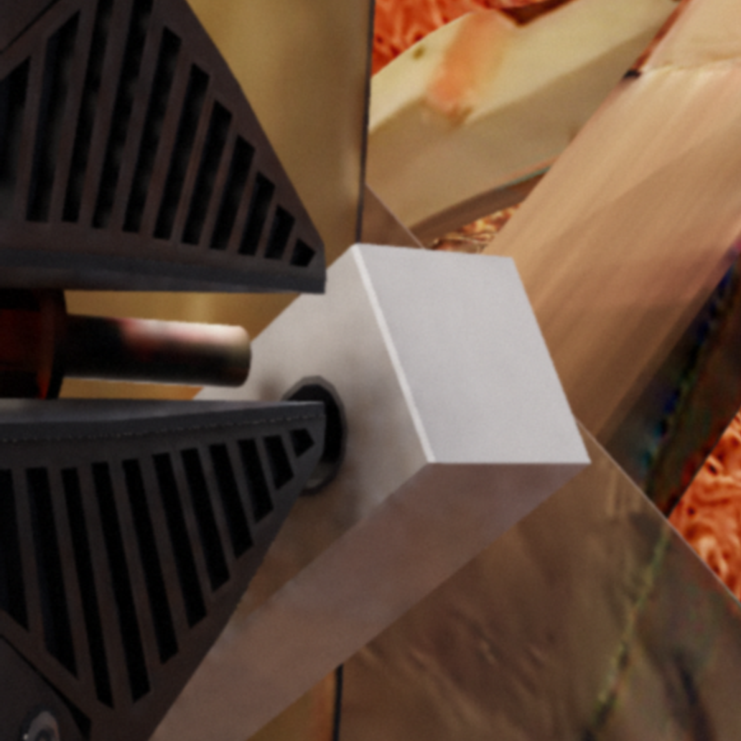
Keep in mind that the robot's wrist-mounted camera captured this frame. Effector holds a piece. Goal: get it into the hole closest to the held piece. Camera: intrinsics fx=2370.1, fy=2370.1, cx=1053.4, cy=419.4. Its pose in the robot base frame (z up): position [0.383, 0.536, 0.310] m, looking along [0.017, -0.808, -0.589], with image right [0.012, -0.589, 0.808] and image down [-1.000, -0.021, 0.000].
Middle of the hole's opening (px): x=308, y=436
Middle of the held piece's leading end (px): x=243, y=357
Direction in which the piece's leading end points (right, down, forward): [0.78, 0.03, 0.62]
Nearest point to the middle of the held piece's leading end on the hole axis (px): x=271, y=435
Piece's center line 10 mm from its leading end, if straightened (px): x=144, y=353
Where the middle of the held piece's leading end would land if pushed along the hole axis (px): x=280, y=359

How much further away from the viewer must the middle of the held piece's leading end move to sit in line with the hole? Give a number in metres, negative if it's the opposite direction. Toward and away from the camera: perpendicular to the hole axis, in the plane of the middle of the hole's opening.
-0.005

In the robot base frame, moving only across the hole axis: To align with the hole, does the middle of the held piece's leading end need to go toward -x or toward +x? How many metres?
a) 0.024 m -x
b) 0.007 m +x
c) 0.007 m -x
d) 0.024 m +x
c

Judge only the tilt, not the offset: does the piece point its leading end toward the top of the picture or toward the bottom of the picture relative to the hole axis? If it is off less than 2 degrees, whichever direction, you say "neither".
neither

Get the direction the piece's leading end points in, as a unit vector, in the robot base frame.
[-0.01, -0.96, 0.26]

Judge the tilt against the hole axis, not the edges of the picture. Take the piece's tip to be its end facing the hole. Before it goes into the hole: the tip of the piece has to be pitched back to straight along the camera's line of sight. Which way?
Away from the lens

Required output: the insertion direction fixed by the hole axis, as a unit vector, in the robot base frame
[0.01, -1.00, 0.00]
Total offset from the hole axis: 0.008 m
